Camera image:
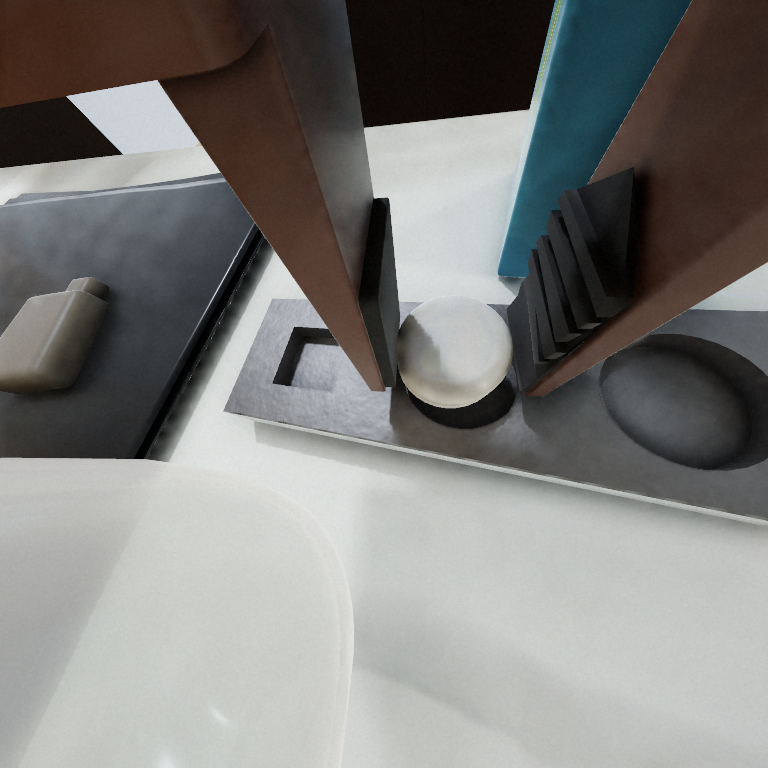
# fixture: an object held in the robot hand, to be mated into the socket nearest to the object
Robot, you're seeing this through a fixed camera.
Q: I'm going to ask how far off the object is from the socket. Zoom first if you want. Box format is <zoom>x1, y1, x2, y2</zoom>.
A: <zoom>290, 220, 560, 490</zoom>
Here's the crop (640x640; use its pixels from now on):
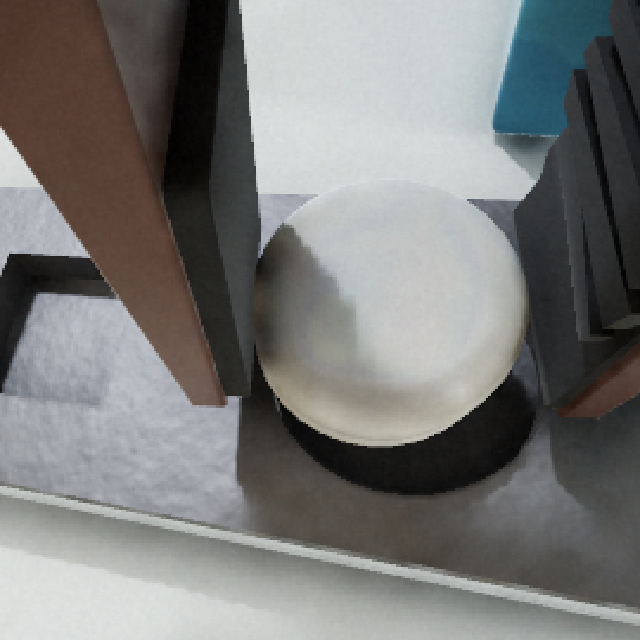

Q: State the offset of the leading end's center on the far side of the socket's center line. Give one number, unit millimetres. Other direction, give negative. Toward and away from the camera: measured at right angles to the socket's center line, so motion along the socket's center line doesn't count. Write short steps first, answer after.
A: Leading end at x=373, y=329, socket at x=403, y=360
Gap along the axis ≈ 3.9 mm
Pushed straight in, it lands at x=373, y=341
Its miss has a component of 16.7 px away from the camera
Scale that way ≈ 6.59 px/mm
Offset = 16.7 / 6.59 = 2.5 mm
Final answer: 2.5

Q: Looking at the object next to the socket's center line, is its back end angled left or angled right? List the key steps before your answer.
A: Leading end at x=373, y=329
10 mm back along its center line: x=383, y=300
If it were straight, that would be at x=375, y=290
The difference has a component of 9.9 px right
At about 8.8 px/mm, that's 9.9 / 8.8 = 1.1 mm
Its back end leans asin(1.1 / 10) = 6° that way, so its leading end points left
Final answer: Right

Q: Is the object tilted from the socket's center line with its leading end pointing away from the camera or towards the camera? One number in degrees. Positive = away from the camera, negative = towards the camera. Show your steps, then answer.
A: If it were straight, the object would be seen about 27° from end-on
It's seen about 20° from end-on
Its back end leans 27 - 20 = 7° towards the camera, so its leading end points away from the camera
Final answer: 7

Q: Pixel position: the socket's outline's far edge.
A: x=413, y=245

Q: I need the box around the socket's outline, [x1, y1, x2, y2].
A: [270, 245, 554, 495]

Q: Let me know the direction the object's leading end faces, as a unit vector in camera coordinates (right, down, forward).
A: [0.14, 0.23, 0.96]

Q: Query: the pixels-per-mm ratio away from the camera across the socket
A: 6.7

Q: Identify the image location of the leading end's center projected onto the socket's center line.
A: x=405, y=348
